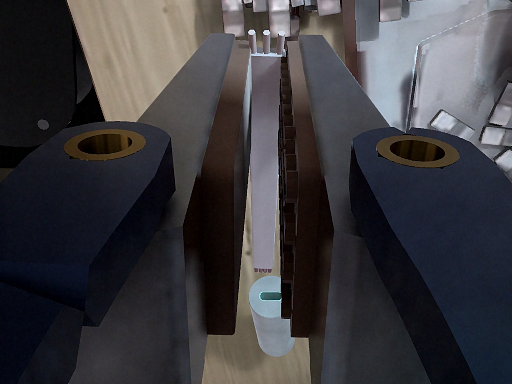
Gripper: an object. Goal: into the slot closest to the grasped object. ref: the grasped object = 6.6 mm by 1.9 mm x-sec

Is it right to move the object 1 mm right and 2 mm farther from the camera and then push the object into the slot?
No. That move goes the wrong way. Swing the object's back end 3° left and 3° farther from the camera, pivoting on its leading end. Shift the object 1 mm right and 2 mm closer to the camera. Then slide it straight in.
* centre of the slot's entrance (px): (270,296)
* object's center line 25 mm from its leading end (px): (263,241)
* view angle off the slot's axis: 20°
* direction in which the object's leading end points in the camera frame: [0.01, 0.47, 0.88]
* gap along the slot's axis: 18 mm
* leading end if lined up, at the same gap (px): (268,277)
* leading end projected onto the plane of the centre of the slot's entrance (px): (265,290)
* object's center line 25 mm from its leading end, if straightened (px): (257,238)
